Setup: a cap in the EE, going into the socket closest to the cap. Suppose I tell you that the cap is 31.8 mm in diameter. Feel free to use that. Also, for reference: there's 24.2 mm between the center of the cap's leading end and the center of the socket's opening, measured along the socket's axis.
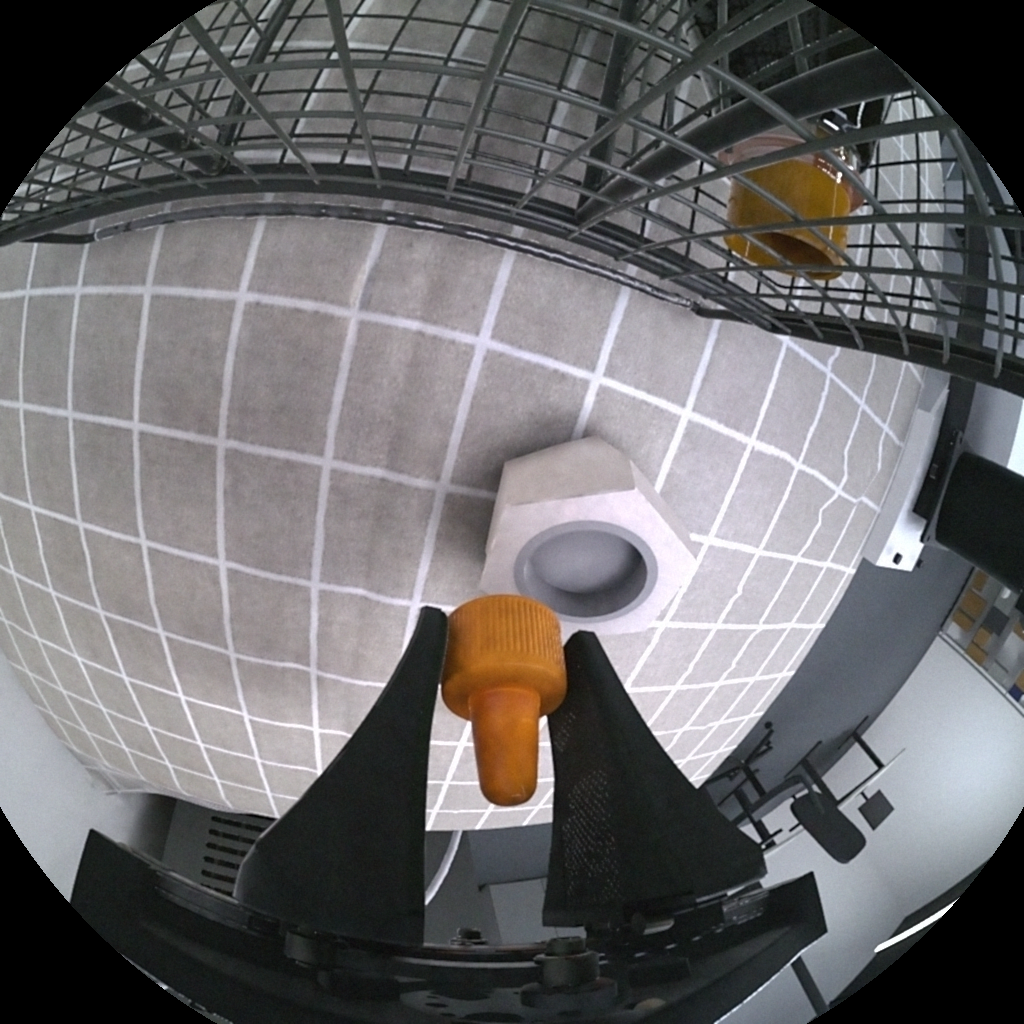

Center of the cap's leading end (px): x=501, y=636
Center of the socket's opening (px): x=585, y=578
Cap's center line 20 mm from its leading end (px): x=504, y=699
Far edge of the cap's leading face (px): x=502, y=671
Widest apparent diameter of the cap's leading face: 120 px
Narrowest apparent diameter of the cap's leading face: 78 px
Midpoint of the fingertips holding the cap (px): x=501, y=646
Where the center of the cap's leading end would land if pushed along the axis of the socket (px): x=513, y=572
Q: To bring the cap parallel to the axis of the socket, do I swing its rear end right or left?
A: Left
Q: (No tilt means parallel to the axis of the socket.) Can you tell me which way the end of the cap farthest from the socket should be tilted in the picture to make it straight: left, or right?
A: Left
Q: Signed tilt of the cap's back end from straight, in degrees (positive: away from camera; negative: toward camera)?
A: -5°
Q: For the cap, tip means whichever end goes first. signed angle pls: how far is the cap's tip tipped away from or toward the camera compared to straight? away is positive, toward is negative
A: +5°
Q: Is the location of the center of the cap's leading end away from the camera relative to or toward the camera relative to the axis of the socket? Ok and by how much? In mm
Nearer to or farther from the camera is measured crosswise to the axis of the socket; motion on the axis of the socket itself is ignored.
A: 0.5 mm away
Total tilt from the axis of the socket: 12°
